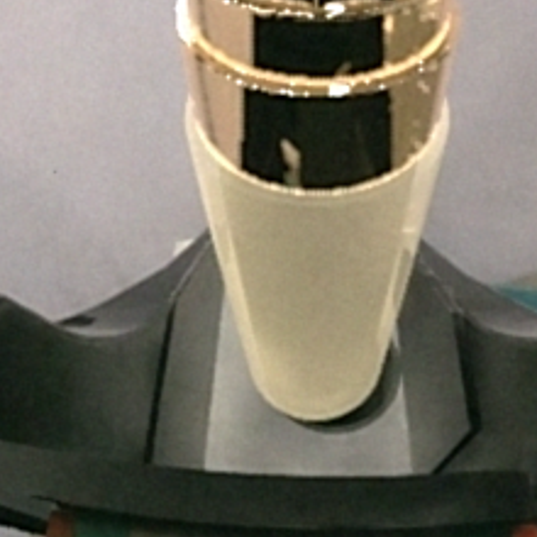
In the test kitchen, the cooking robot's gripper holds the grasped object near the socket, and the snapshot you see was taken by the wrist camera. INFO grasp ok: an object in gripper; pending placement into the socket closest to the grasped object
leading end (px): (315, 358)
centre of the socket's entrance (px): (333, 368)
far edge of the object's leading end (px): (317, 301)
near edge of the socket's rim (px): (331, 426)
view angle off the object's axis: 20.5°
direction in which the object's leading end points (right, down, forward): [-0.03, 0.62, 0.78]

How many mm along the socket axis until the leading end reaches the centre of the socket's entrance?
Can't tell exactly from this far: about 11 to 33 mm. A closer look would help.
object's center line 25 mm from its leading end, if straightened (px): (314, 328)
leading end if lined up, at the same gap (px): (335, 349)
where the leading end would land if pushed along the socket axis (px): (315, 376)

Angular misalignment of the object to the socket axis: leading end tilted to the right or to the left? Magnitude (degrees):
0.2° left

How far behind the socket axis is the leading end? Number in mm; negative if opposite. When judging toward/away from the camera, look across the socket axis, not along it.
-3.5

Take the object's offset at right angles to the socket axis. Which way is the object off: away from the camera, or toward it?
toward
